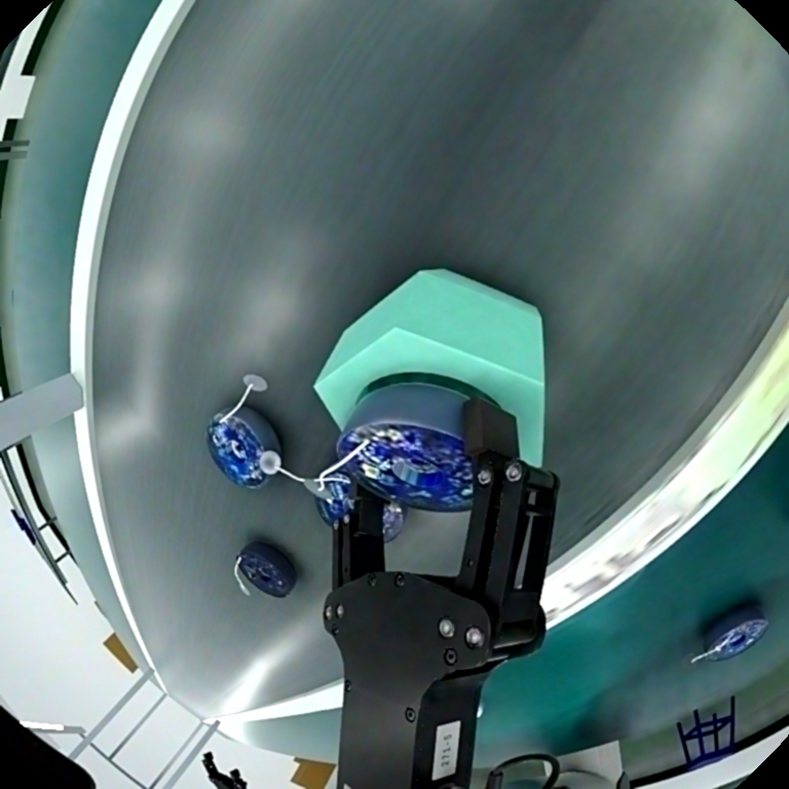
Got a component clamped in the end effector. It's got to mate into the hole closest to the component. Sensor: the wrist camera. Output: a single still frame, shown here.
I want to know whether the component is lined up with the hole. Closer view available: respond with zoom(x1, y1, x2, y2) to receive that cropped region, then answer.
zoom(330, 310, 590, 570)
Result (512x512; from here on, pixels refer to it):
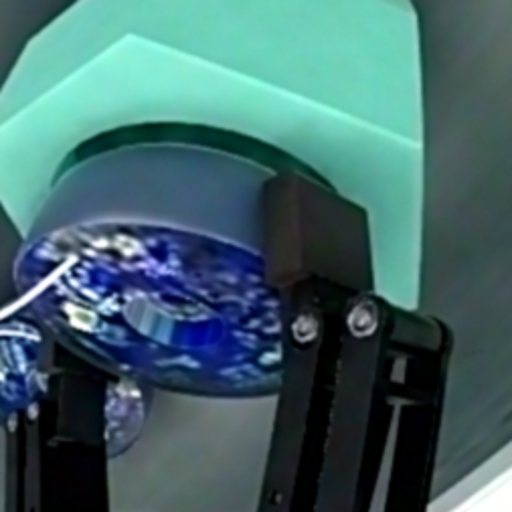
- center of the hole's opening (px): (200, 235)
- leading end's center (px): (195, 242)
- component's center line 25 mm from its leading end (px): (167, 347)
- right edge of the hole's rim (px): (352, 273)
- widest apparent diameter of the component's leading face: 292 px
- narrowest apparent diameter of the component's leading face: 170 px
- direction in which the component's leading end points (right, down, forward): [0.27, -0.73, 0.63]
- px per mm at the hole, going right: 4.8
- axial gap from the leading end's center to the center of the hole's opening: 2.0 mm
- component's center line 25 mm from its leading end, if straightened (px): (167, 348)
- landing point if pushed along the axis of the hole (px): (197, 235)
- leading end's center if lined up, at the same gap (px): (198, 243)
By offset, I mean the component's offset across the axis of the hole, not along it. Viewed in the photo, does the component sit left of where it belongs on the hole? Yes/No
Yes
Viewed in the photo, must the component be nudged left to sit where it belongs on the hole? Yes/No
No
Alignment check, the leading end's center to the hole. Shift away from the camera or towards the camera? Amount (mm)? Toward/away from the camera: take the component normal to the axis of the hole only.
0.0 mm
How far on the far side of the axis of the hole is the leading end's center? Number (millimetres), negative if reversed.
0.0
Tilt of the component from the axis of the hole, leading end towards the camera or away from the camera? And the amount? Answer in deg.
away, 0.7°
